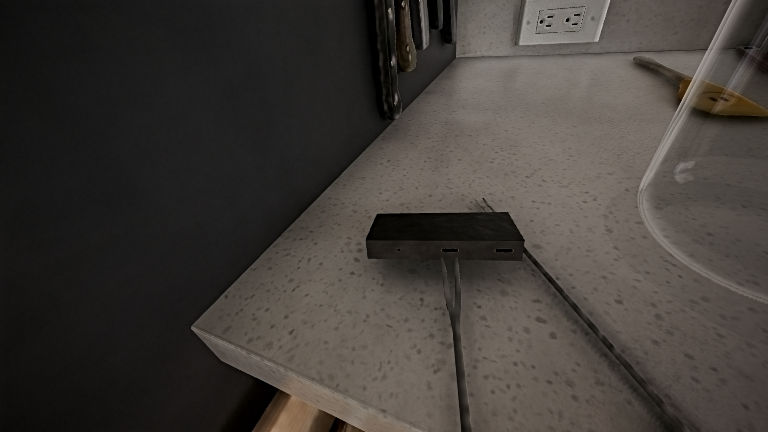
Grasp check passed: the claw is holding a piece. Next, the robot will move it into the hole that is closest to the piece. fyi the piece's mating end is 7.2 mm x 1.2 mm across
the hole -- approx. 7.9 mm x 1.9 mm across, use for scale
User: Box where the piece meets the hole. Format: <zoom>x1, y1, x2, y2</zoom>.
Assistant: <zoom>380, 210, 510, 340</zoom>
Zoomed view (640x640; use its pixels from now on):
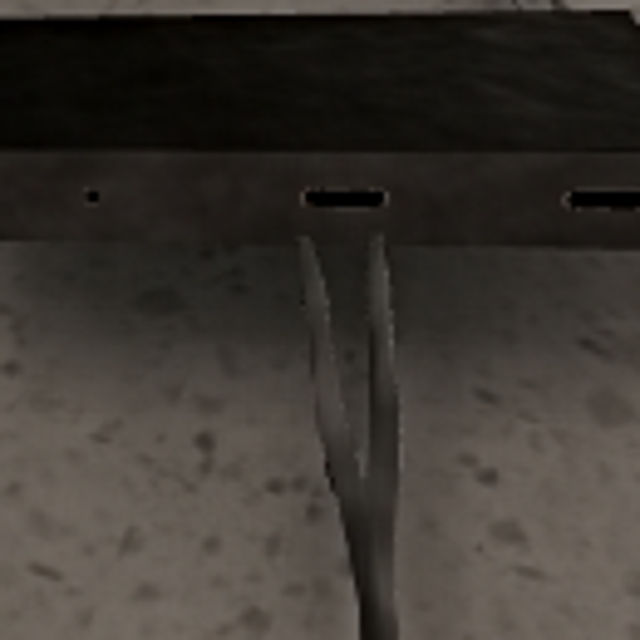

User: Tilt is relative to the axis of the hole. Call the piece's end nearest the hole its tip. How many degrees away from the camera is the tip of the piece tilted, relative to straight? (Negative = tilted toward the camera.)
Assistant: -10°

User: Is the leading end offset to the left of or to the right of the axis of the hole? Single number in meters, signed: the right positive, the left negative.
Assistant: -0.0007

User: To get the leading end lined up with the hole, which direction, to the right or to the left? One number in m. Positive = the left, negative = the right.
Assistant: -0.0007

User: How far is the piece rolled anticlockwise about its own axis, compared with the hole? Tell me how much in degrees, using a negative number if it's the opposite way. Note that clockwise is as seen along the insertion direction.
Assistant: 2

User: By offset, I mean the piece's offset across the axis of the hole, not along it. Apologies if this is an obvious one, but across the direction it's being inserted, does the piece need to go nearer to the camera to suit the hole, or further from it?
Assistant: further

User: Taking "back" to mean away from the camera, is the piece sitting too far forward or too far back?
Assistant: too far forward

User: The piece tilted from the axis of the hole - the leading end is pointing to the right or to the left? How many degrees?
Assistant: 0°

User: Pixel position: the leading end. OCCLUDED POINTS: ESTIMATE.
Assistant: (340,237)

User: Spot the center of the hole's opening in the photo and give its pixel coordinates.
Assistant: (344,198)

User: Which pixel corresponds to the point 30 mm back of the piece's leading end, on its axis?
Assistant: (369,528)

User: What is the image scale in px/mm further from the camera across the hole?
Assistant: 8.8

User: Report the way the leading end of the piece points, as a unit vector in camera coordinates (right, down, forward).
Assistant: [0.12, -0.55, 0.83]

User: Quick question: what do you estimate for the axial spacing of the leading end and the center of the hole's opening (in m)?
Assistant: 0.0182 m

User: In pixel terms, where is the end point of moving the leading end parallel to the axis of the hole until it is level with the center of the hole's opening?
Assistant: (330,139)
